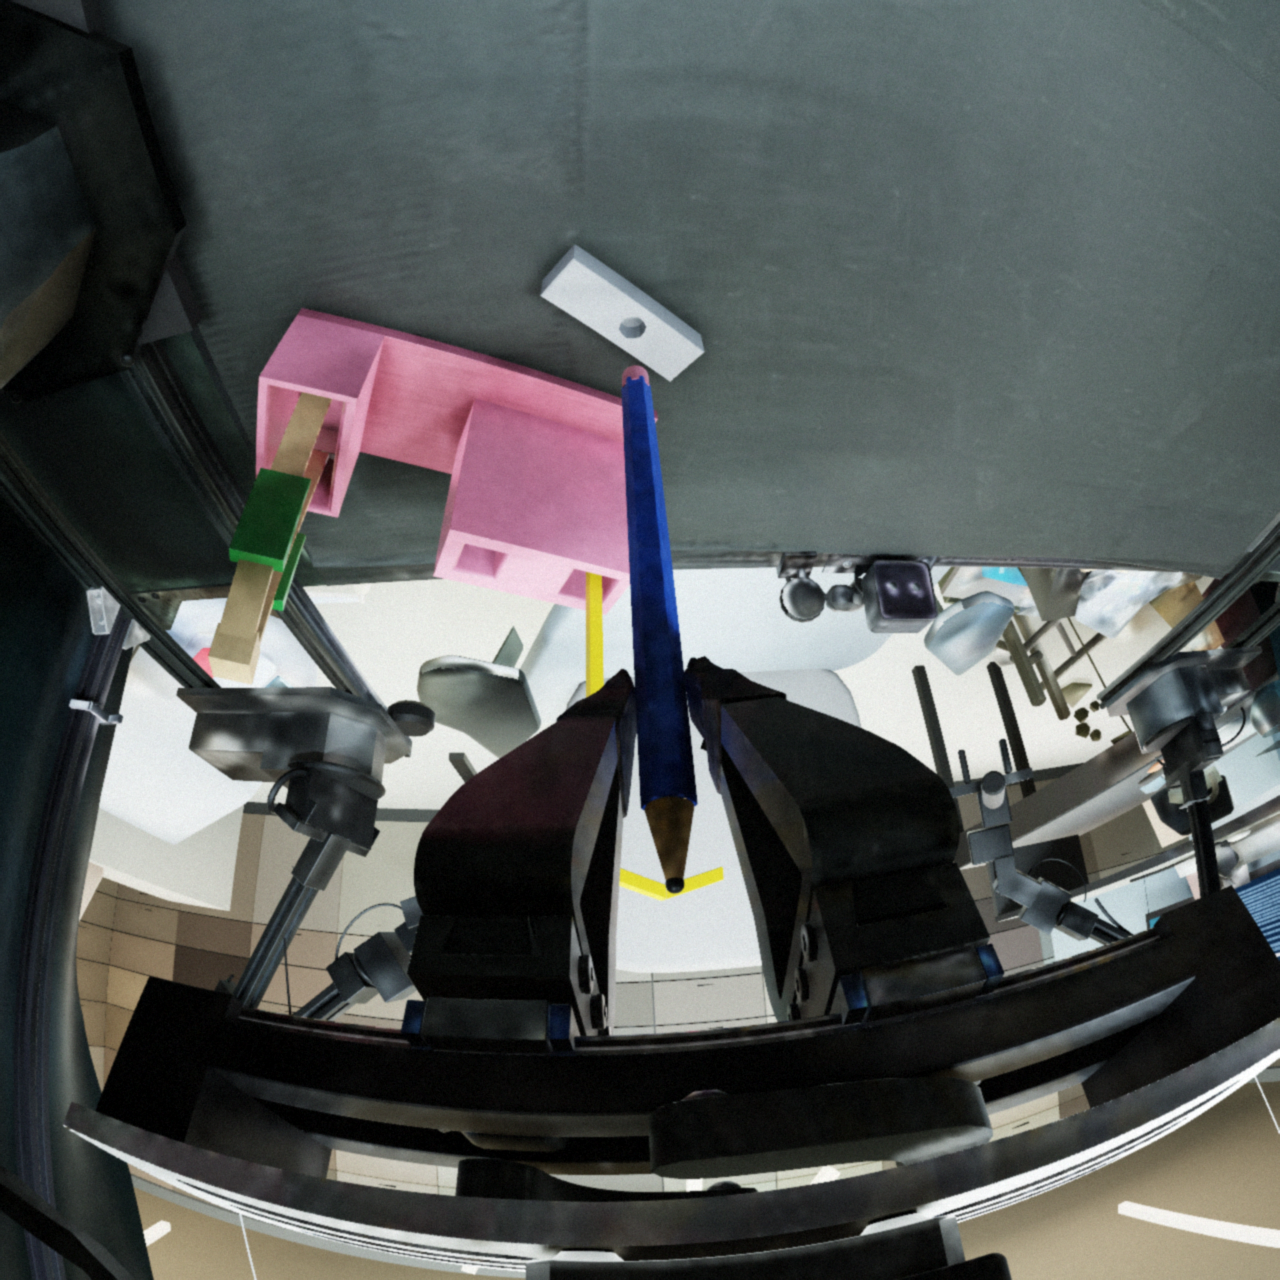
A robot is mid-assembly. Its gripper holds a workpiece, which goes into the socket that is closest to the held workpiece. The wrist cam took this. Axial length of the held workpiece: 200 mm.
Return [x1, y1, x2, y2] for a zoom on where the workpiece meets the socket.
[550, 260, 710, 420]
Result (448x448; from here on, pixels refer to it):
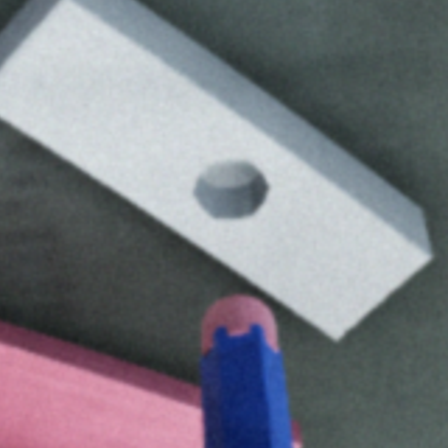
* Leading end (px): (238, 324)
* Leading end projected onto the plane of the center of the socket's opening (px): (229, 204)
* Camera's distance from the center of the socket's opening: 29.1 cm
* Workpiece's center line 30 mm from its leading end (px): (246, 424)
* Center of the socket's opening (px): (231, 190)
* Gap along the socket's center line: 34 mm
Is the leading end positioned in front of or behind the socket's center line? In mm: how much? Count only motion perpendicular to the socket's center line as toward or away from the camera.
Behind, 3 mm
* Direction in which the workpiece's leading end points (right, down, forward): [-0.04, -0.76, 0.65]
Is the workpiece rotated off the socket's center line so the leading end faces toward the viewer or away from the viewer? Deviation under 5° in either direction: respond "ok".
Away
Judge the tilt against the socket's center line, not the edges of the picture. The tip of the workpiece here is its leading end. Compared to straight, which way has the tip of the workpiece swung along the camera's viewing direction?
Away from the camera
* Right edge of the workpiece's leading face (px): (274, 322)
